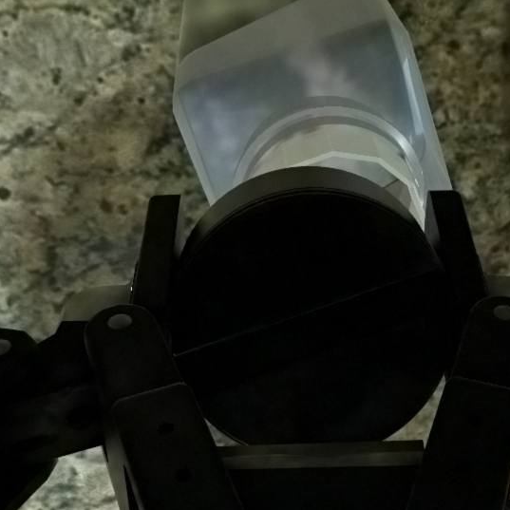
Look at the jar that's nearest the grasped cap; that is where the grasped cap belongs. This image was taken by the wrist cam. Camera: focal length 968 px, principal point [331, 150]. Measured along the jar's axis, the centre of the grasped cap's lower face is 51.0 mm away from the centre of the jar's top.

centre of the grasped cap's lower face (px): [306, 291]
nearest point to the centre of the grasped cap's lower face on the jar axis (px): [366, 350]
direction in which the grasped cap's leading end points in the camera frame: [-0.09, -0.23, 0.97]
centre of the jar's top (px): [338, 234]
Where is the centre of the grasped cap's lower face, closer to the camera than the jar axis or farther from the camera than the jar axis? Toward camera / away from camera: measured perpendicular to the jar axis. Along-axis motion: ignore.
closer
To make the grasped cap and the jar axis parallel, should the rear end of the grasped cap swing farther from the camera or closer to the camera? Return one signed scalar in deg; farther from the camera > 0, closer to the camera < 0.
10
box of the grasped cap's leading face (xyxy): [174, 164, 435, 410]
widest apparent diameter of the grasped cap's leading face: 262 px
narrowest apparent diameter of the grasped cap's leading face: 244 px
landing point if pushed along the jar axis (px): [289, 183]
